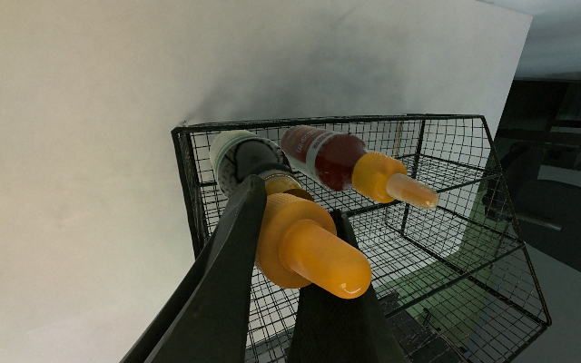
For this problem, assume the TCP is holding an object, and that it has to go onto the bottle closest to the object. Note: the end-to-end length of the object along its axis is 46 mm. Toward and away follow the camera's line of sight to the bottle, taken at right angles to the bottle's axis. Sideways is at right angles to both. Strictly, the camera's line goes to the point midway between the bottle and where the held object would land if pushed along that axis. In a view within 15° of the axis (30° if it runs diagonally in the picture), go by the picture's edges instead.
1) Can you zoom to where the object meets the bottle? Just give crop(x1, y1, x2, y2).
crop(120, 73, 410, 363)
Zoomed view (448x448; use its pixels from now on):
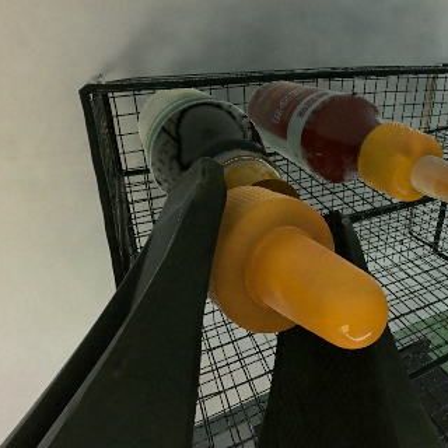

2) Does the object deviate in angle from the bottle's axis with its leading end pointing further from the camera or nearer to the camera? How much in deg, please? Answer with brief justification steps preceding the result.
If it were straight, the object would be seen about 38° from end-on
It's seen about 27° from end-on
Its tail end leans 38 - 27 = 11° nearer to the camera, so its leading end points further from the camera
=> further, 11°

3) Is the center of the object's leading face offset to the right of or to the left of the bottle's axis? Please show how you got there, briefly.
Leading end at (245, 245), bottle at (265, 218)
Gap along the axis ≈ 9.5 mm
Pushed straight on, it lands at (234, 228)
Its miss has a component of 30.7 px to the left
Scale that way ≈ 3.35 px/mm
Offset = 30.7 / 3.35 = 9.2 mm
=> left

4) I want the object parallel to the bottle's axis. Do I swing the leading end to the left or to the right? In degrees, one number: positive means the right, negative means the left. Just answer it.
10
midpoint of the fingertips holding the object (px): (263, 201)
